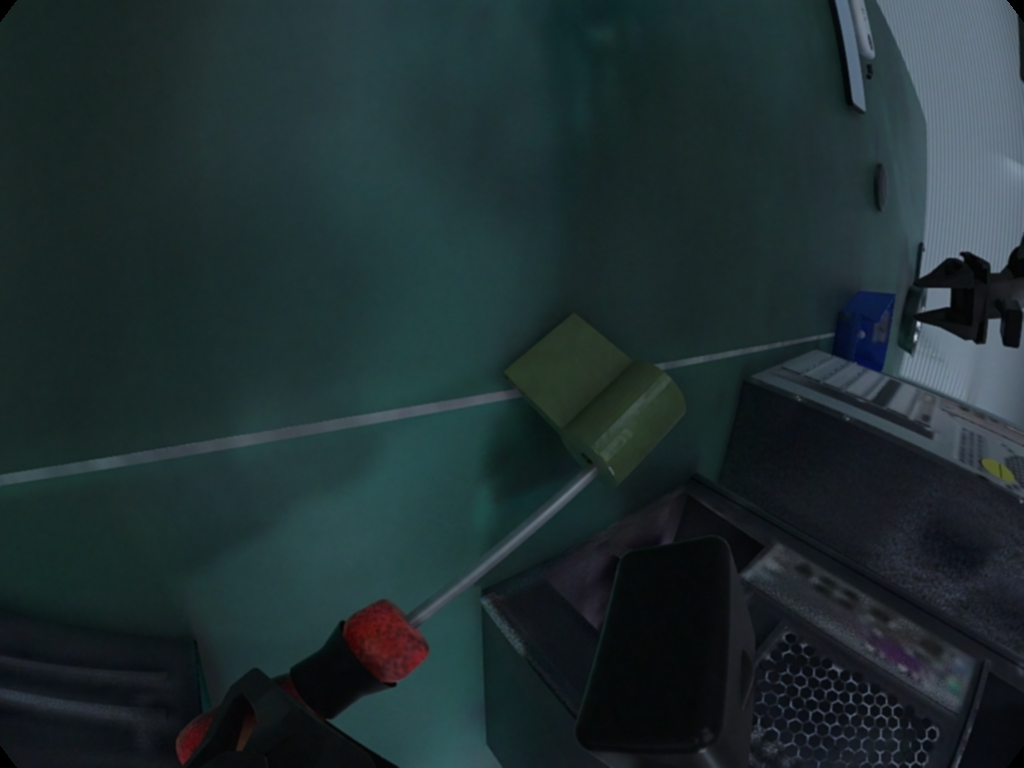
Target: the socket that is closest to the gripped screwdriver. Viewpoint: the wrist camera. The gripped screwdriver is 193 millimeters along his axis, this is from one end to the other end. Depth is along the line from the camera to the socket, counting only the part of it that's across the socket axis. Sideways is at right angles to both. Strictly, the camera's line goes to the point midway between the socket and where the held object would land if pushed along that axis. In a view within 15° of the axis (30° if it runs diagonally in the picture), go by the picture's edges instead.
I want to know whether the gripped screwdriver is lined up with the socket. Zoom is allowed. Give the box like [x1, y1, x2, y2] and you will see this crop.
[530, 430, 630, 530]
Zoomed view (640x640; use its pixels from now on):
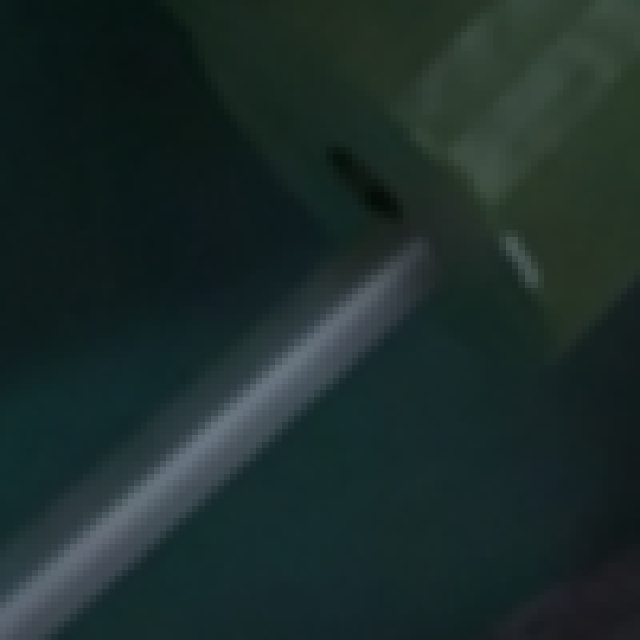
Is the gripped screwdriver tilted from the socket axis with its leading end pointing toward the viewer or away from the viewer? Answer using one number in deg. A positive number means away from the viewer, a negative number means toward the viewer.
11
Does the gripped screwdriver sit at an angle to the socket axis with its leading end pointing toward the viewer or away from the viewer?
away
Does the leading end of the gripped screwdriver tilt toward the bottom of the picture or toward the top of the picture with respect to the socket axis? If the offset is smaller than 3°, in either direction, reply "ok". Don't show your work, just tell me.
ok
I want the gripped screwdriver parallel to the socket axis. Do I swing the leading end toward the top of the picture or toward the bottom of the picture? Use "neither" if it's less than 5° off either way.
neither
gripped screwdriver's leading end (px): [411, 246]
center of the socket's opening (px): [366, 186]
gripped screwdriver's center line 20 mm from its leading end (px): [175, 462]
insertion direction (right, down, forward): [0.74, -0.63, 0.23]
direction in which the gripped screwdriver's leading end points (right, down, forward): [0.74, -0.54, 0.40]
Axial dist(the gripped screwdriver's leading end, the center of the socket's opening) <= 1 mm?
yes
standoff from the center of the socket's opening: 1.0 mm
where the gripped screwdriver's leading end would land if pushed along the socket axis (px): [422, 235]
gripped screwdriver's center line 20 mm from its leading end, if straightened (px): [169, 478]
